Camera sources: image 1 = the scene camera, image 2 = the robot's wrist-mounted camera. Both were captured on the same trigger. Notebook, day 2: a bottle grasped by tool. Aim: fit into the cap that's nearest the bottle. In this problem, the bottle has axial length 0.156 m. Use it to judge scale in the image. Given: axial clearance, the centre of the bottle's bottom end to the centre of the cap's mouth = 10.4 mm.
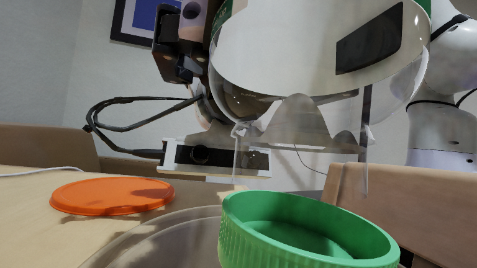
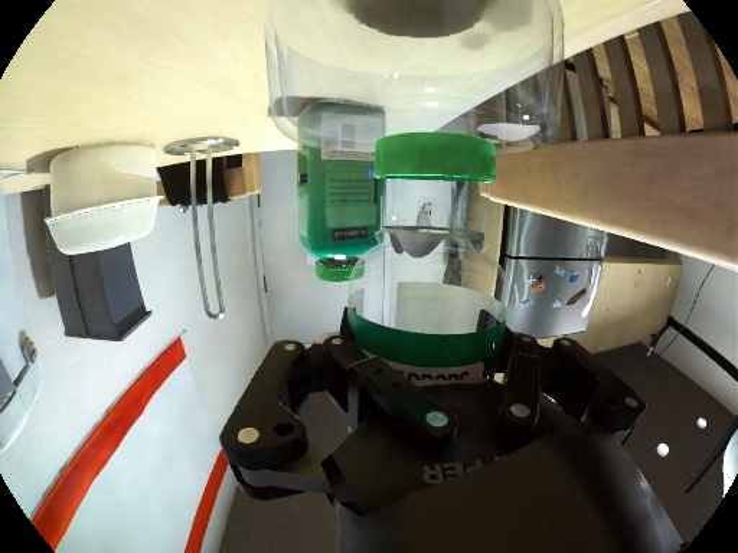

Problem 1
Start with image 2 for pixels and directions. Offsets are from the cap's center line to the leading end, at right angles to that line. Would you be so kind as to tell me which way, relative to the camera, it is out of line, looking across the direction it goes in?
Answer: Toward the camera
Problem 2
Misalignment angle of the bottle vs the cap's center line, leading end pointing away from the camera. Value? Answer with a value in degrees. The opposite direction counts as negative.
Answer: 5
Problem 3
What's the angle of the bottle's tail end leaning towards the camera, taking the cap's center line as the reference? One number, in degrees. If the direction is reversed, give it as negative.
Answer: 5
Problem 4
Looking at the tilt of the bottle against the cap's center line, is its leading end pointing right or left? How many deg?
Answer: 0°
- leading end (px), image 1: (292, 183)
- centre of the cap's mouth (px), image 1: (298, 213)
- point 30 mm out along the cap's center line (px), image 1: (307, 137)
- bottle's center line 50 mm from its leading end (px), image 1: (299, 68)
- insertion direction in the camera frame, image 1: [-0.13, 0.99, -0.03]
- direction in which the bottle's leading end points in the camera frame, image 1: [-0.10, 0.99, -0.10]
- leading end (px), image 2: (434, 198)
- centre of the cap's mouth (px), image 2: (434, 177)
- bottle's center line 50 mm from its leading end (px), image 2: (428, 300)
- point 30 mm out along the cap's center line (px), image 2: (432, 237)
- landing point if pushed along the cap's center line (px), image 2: (435, 177)
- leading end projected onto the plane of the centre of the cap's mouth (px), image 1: (289, 208)
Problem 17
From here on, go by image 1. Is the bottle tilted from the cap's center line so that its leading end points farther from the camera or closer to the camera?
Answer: closer
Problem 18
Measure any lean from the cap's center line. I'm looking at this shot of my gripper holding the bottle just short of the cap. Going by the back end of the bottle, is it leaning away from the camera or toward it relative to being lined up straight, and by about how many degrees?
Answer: Away from the camera, 3°
